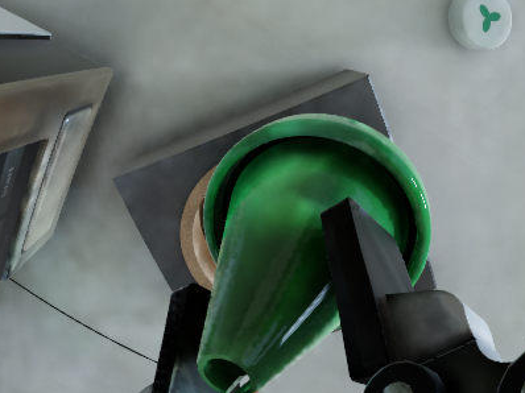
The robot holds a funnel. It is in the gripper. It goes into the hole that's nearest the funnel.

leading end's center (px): (317, 223)
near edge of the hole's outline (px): (258, 159)
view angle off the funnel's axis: 28°
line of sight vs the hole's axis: 27°
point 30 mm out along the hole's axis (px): (285, 277)
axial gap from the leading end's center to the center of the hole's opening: 35 mm

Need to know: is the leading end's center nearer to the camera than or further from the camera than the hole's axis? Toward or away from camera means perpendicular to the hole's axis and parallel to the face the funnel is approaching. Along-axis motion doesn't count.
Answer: nearer

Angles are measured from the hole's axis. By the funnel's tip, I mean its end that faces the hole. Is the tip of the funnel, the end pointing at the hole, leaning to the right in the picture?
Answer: Yes

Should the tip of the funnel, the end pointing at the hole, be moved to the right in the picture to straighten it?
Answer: No
